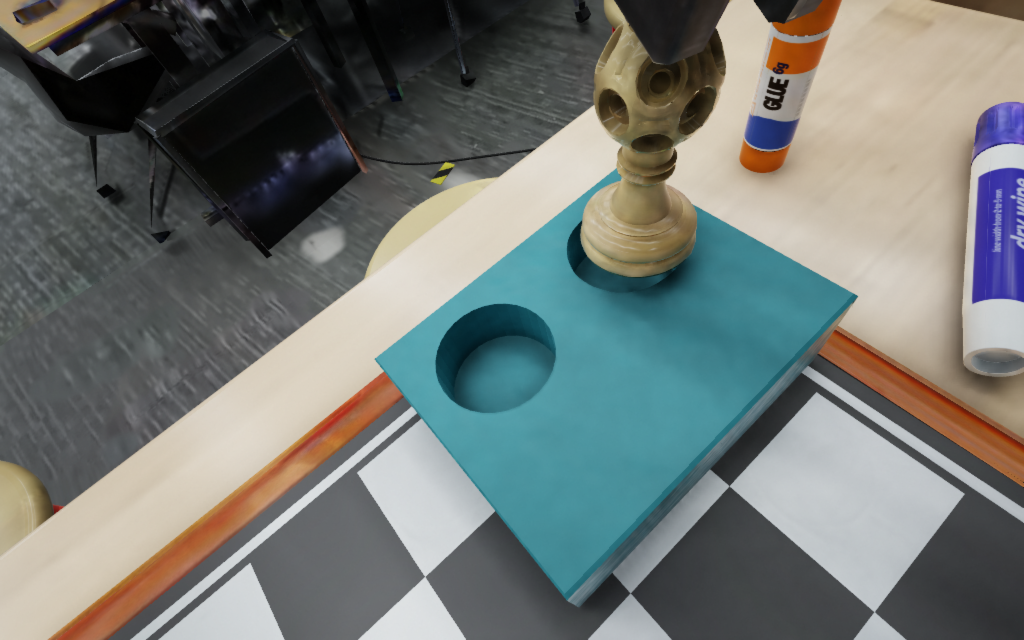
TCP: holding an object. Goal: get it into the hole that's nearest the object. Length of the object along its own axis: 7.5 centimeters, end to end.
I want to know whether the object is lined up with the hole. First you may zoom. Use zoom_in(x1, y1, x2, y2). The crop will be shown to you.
zoom_in(450, 0, 860, 410)
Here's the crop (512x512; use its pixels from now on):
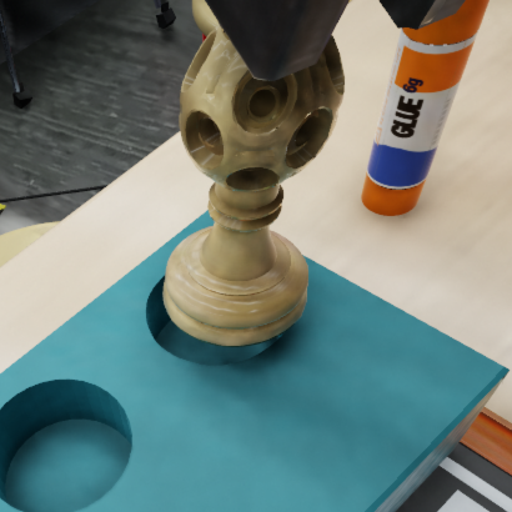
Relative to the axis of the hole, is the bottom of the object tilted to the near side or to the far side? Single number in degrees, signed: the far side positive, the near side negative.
-3.2
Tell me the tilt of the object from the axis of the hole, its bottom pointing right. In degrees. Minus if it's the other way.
-3.1
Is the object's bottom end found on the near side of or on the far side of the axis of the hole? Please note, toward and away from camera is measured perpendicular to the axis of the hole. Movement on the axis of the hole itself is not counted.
near side
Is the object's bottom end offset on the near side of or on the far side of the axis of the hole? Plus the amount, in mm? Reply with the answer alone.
near side, 2.7 mm
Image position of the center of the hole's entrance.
x=216, y=307
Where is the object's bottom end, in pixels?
x=232, y=296
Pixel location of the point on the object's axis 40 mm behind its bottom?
x=252, y=126
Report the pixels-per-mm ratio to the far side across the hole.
3.3
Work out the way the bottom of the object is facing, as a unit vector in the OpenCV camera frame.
[0.12, 0.57, 0.81]
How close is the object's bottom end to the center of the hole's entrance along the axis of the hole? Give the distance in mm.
6.9 mm
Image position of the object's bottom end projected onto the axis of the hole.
x=216, y=287
